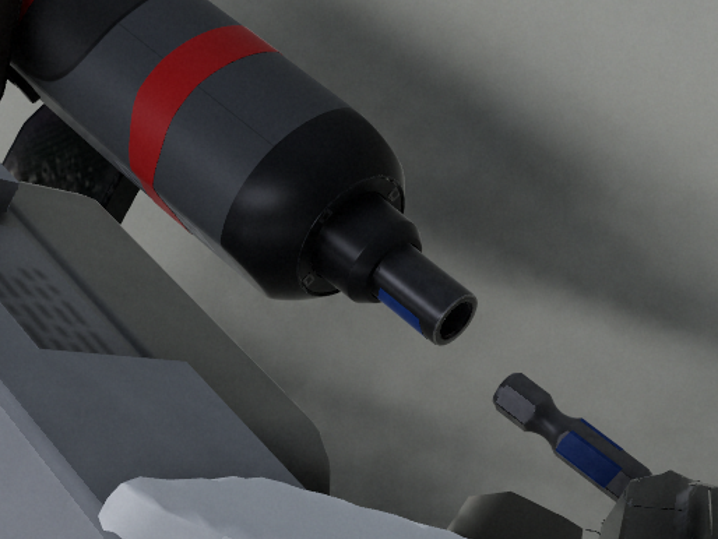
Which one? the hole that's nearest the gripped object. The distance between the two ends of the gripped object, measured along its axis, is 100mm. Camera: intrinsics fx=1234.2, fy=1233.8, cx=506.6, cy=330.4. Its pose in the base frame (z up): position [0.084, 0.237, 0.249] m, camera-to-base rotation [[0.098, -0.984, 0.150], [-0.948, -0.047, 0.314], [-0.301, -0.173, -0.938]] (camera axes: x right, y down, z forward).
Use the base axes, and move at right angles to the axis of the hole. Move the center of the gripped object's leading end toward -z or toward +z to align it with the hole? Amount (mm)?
3.4 mm -z
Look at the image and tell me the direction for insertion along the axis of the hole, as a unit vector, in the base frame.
[0.55, 0.83, -0.04]
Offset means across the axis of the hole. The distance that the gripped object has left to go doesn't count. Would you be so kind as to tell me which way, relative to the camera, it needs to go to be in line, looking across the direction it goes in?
Away from the camera
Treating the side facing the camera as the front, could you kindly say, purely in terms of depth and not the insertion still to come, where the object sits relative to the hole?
In front of it
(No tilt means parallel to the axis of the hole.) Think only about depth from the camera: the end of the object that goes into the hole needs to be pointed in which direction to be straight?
Away from the camera
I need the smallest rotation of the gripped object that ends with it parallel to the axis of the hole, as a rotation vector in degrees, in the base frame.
[-5, 3, -1]
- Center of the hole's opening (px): (456, 320)
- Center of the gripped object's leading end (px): (503, 387)
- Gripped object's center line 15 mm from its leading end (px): (580, 445)
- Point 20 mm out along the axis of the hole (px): (548, 394)
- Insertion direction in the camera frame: [-0.72, -0.57, 0.38]
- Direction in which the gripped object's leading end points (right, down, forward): [-0.77, -0.57, 0.28]
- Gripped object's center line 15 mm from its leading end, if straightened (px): (576, 446)
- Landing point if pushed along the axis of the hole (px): (436, 332)
